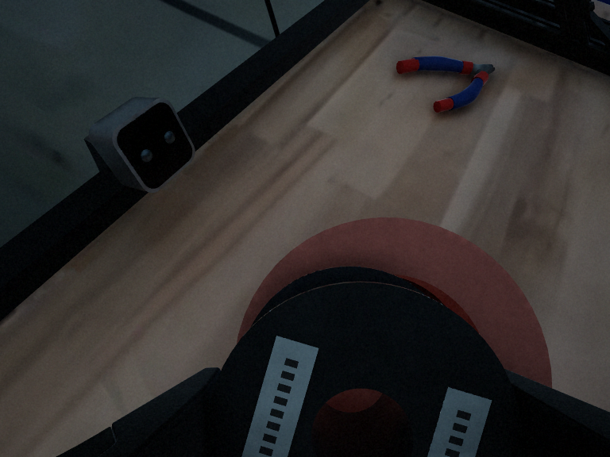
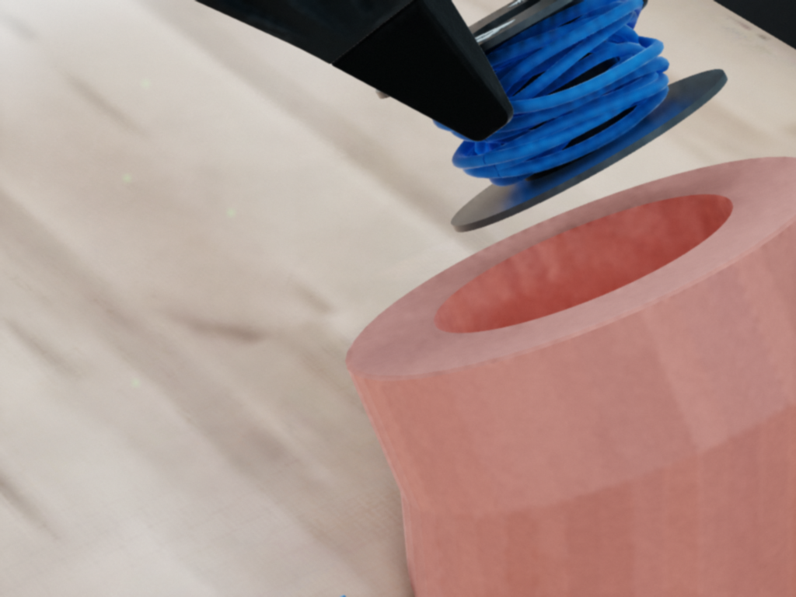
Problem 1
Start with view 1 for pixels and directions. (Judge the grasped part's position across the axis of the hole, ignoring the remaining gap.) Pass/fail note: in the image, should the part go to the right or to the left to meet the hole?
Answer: To the right
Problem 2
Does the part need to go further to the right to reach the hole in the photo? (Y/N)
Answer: Y
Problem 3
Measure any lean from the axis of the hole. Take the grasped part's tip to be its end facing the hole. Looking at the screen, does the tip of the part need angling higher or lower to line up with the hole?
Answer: Lower
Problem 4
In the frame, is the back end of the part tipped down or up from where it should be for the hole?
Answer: down
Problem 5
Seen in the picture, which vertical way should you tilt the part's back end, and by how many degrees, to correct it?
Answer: Up, 8°
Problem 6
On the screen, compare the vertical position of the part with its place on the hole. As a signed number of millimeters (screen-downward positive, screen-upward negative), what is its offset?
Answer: -3 mm
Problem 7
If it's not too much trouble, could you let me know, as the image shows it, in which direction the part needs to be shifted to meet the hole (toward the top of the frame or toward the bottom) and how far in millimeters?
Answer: Toward the bottom of the frame, 3 mm
